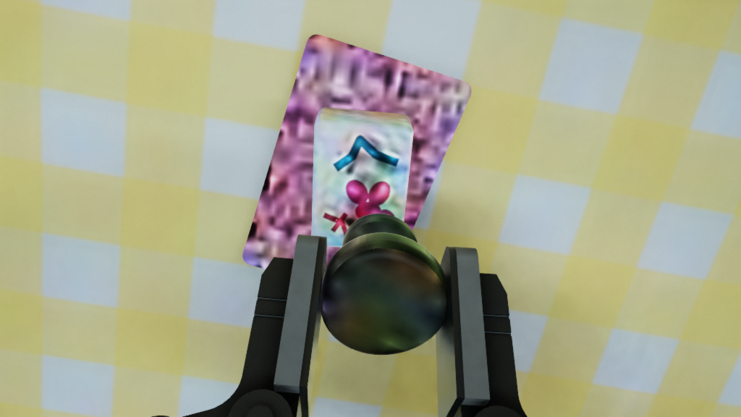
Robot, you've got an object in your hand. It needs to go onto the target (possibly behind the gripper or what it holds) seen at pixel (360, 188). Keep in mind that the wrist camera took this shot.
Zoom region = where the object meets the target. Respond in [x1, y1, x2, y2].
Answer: [210, 70, 480, 340]
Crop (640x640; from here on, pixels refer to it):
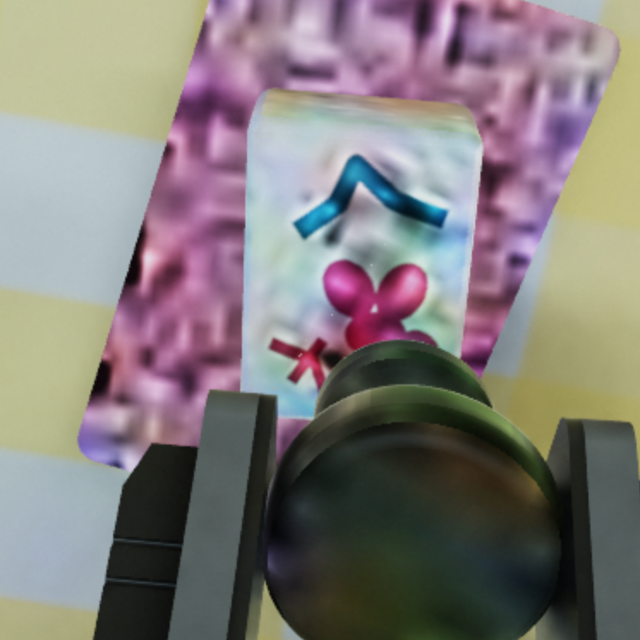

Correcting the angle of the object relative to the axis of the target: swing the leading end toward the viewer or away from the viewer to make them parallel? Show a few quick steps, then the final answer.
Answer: Leading end at [404, 419]
20 mm back along its center line: [407, 509]
If it were straight, that would be at [411, 501]
The difference has a component of 8.7 px away from the viewer
At about 8.81 px/mm, that's 8.7 / 8.81 = 1.0 mm
Its tail end leans asin(1.0 / 20) = 3° that way, so its leading end points toward the viewer
Final answer: Away

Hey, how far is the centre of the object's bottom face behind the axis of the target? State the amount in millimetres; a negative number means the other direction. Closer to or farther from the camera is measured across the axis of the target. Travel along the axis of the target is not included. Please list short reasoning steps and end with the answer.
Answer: Leading end at [404, 419], target at [356, 280]
Gap along the axis ≈ 31.5 mm
Pushed straight on, it lands at [397, 323]
Its miss has a component of 44.8 px away from the viewer
Scale that way ≈ 7.01 px/mm
Offset = 44.8 / 7.01 = 6.4 mm
Final answer: 6.4

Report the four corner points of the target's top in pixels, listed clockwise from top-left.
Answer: [249, 116], [484, 131], [456, 431], [238, 419]

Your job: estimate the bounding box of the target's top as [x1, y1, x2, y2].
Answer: [238, 116, 484, 431]

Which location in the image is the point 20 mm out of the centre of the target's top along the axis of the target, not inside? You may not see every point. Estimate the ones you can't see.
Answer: [356, 333]

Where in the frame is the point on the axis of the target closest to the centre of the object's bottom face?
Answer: [356, 369]
